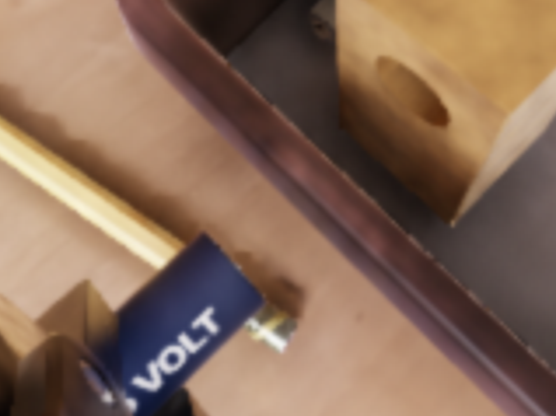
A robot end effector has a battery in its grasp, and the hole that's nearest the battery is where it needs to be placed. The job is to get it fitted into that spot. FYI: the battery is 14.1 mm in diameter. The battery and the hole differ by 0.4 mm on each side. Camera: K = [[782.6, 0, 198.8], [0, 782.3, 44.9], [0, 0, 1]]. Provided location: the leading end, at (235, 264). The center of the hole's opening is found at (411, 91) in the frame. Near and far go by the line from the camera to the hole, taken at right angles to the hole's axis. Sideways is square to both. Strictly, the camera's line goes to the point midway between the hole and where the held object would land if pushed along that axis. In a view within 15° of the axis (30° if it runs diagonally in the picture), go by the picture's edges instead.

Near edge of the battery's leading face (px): (235, 264)
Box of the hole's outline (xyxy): [375, 56, 449, 127]
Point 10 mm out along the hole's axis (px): (367, 134)
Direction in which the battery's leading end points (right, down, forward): [0.74, -0.66, 0.14]
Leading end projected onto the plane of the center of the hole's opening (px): (414, 90)
